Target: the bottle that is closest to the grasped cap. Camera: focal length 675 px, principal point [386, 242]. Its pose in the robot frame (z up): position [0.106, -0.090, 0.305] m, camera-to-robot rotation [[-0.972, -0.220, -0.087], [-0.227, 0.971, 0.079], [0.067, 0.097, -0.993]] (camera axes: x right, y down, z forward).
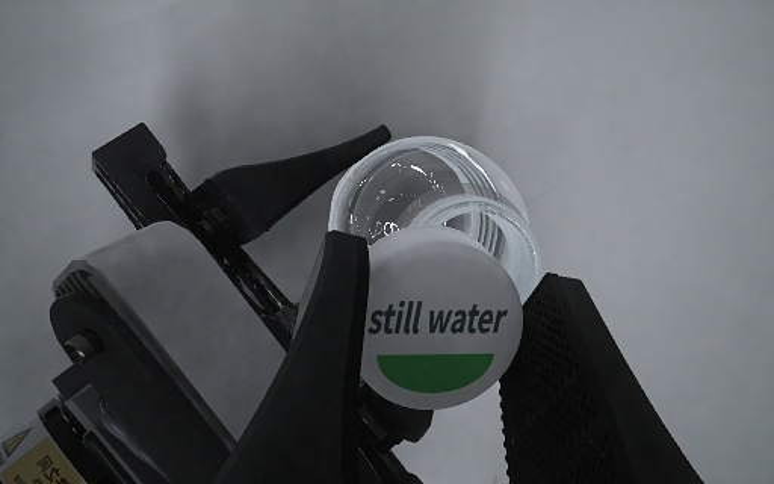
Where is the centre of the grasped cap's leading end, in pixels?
[423, 306]
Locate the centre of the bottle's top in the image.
[477, 268]
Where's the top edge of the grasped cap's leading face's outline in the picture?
[427, 224]
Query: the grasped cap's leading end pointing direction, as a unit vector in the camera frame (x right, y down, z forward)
[-0.15, -0.25, 0.96]
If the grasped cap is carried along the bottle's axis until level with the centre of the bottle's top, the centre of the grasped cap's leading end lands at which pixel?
[421, 302]
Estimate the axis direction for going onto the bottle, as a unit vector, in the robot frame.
[0.00, 0.00, -1.00]
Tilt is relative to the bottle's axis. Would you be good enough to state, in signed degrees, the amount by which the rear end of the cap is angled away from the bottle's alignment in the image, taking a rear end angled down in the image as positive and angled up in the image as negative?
+9°
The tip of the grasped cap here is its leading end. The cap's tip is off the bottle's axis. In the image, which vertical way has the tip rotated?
Up
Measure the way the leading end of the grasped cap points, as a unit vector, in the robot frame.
[0.11, -0.13, -0.98]
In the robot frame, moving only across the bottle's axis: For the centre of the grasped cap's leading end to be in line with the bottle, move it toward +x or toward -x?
-x
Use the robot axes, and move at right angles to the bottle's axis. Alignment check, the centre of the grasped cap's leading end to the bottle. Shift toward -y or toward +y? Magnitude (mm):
-y, 8.8 mm
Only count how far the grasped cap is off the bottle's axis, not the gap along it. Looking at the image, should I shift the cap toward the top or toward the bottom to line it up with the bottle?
Shift it toward the top of the image.
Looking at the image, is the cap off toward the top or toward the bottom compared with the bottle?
It's off toward the bottom of the image.
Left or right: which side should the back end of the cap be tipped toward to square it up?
Left
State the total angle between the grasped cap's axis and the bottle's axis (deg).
10 degrees
